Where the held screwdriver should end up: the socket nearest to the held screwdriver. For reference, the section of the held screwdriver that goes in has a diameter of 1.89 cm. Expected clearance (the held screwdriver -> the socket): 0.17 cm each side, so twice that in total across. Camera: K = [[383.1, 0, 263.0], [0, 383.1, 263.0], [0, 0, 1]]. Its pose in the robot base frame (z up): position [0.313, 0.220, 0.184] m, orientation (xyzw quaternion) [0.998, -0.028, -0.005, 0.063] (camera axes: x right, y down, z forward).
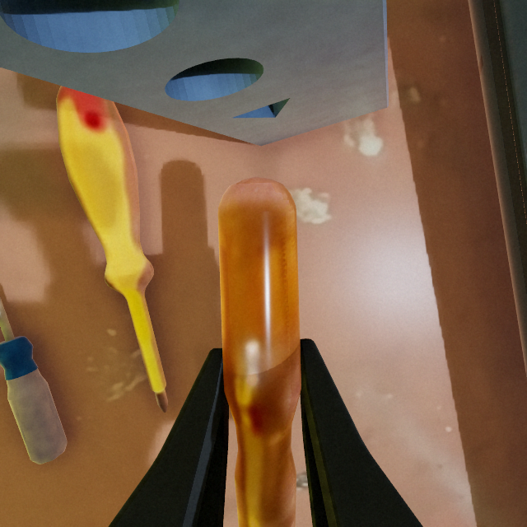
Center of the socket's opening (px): x=214, y=81
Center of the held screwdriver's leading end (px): x=256, y=176
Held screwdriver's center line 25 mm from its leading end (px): x=259, y=280
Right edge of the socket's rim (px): x=263, y=70
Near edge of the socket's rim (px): x=208, y=61
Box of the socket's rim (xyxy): [164, 57, 263, 100]
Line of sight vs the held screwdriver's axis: 84 deg
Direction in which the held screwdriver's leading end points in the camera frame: [-0.03, -0.99, -0.12]
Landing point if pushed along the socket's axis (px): x=233, y=81
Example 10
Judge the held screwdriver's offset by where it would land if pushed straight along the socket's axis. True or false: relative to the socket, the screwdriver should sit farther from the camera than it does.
False
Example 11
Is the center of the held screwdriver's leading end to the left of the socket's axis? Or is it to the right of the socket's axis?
Right
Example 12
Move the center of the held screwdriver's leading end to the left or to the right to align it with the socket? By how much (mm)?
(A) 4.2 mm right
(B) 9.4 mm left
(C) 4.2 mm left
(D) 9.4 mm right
C
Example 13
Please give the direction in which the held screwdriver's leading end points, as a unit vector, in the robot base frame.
[0.03, 1.00, 0.00]
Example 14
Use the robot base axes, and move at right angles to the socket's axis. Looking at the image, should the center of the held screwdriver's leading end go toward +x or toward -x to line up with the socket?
-x
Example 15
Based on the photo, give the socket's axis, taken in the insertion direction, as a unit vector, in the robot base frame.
[-0.17, 0.98, 0.00]
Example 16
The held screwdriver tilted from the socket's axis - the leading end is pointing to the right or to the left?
Right
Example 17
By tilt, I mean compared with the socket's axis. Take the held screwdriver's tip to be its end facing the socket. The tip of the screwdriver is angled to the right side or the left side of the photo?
It is angled to the right side.
